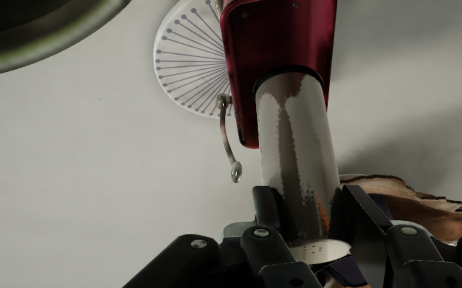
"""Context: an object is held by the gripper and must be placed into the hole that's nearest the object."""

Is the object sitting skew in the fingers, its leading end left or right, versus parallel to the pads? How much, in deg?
Left, 1°

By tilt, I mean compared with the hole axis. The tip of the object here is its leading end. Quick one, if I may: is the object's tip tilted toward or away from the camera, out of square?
Toward

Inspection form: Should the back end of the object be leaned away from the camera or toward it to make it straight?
The back end should be leaned 3° toward the camera.

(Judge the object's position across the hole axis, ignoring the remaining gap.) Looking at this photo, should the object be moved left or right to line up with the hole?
It should be moved left.

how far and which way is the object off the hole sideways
2 mm right

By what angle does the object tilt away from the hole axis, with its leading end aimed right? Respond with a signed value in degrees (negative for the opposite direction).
7

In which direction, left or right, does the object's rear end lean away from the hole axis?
Left

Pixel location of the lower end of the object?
[287, 88]

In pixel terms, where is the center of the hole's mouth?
[281, 82]

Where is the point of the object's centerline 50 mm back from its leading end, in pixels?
[299, 178]

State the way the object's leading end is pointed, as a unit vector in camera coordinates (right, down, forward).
[-0.03, -0.84, 0.54]

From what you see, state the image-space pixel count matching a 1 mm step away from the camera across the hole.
1.4

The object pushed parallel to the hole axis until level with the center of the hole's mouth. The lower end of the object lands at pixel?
[285, 82]

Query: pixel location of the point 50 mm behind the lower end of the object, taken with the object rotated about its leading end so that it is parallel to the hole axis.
[314, 172]
